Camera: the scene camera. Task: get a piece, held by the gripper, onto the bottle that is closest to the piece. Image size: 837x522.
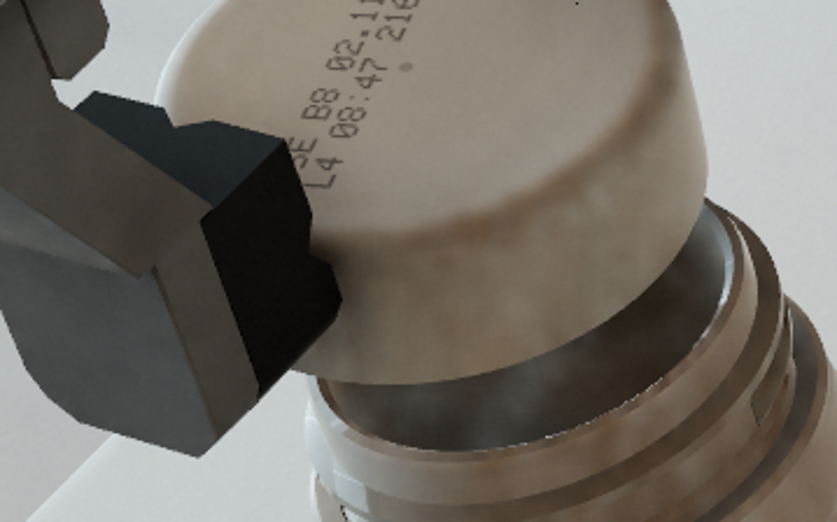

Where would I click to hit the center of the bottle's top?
x=522, y=309
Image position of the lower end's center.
x=443, y=203
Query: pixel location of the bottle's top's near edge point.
x=571, y=439
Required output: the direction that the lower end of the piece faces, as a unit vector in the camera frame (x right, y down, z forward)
[0.20, 0.71, 0.68]
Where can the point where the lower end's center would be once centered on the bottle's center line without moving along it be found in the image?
x=497, y=242
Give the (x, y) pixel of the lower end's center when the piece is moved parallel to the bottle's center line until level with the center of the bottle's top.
x=467, y=269
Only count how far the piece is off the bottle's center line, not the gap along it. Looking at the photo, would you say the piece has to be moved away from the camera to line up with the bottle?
No
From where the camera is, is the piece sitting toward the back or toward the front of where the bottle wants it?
back
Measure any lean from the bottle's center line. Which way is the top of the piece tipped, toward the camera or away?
toward
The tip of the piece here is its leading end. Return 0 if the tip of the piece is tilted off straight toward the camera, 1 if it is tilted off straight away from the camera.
1
